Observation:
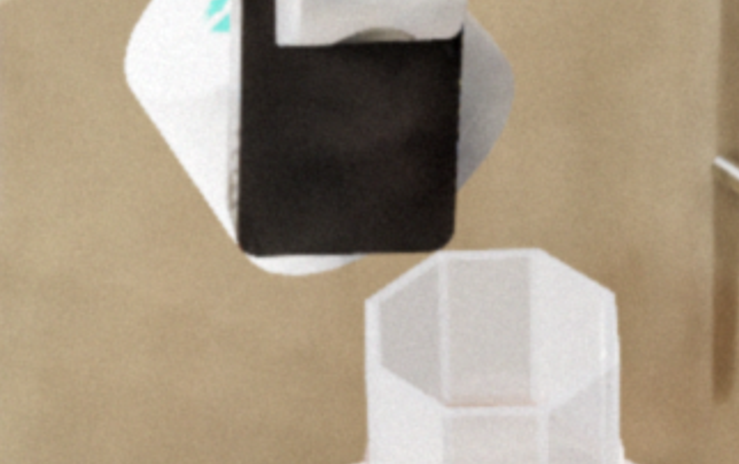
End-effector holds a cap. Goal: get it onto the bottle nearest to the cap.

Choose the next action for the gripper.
Tilt the cap's tail end 31.0 deg right and 4.7 deg towards the camera, pivoting on its bottom. Shift the cap 0.0109 m right and 0.0080 m towards the camera. Then guide it straight on.
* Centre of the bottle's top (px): (491,330)
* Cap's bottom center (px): (377,157)
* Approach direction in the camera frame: [-0.01, 0.77, 0.64]
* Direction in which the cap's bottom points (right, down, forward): [0.51, 0.69, 0.52]
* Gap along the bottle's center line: 0.0164 m
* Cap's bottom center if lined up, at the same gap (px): (489,205)
